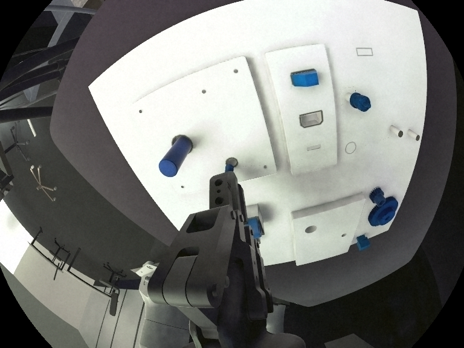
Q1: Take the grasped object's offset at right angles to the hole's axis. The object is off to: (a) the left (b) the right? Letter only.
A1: a

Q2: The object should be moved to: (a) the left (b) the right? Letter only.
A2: b

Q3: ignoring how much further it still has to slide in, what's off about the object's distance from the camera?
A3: it's too far

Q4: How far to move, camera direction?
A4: 3 mm toward the camera.
